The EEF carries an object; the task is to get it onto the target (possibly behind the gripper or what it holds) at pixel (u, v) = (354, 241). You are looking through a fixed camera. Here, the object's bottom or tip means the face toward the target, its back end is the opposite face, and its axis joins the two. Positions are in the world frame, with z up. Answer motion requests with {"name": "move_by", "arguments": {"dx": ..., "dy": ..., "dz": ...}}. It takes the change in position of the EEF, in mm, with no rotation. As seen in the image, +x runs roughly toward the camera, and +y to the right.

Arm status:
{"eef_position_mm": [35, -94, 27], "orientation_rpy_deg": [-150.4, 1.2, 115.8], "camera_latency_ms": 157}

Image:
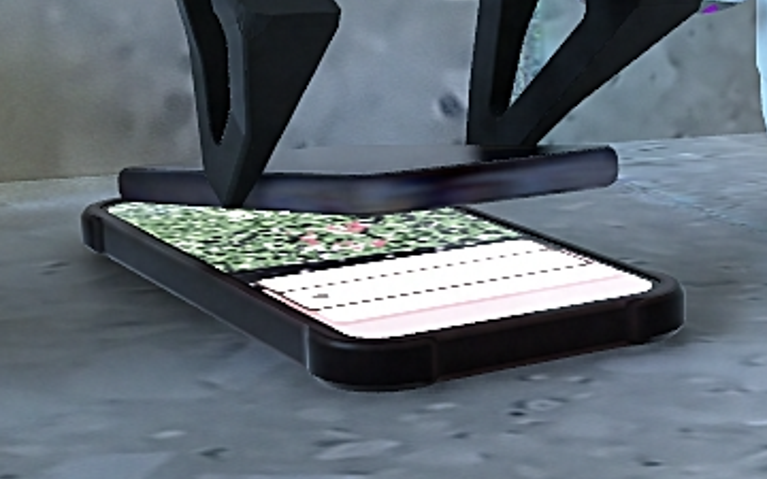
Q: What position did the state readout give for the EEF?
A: [35, -94, 27]
